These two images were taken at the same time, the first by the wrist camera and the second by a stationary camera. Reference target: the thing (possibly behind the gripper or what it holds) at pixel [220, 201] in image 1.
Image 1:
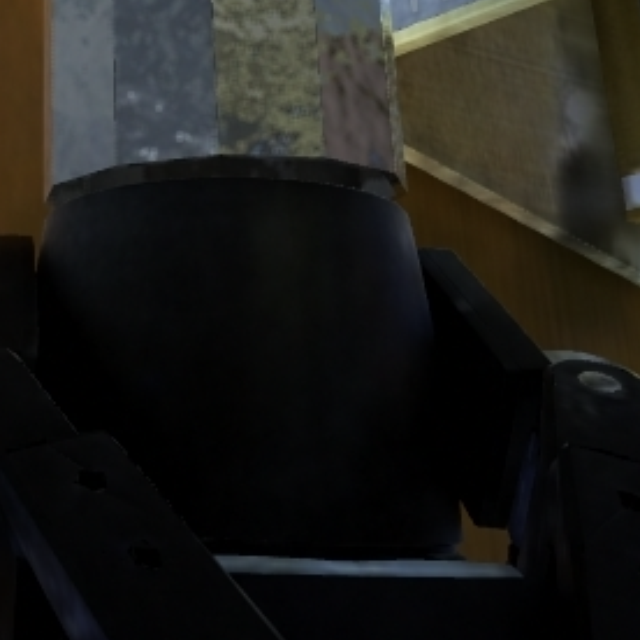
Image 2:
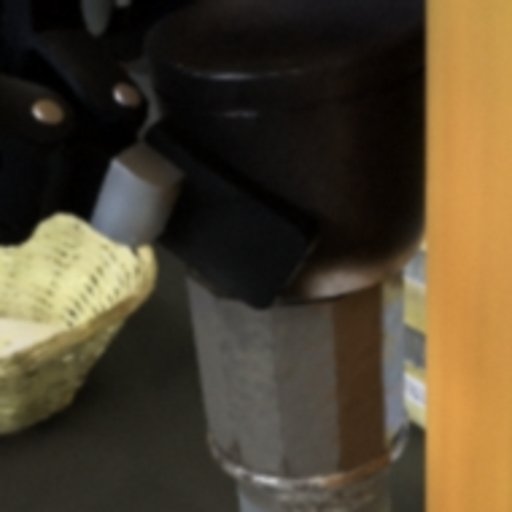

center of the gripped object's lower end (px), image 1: (221, 220)
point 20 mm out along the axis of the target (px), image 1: (229, 346)
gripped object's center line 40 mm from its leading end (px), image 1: (230, 516)
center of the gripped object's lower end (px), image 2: (310, 242)
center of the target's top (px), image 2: (292, 249)
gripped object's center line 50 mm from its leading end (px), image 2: (290, 19)
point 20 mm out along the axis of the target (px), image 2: (286, 167)
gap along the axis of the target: 1.9 mm
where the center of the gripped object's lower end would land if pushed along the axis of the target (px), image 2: (311, 250)
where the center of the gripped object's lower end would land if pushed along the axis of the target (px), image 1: (220, 207)

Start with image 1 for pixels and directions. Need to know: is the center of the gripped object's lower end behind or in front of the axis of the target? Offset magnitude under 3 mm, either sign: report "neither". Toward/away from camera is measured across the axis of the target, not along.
behind

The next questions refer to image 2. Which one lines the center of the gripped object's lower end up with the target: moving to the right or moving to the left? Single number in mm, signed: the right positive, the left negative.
-4.3
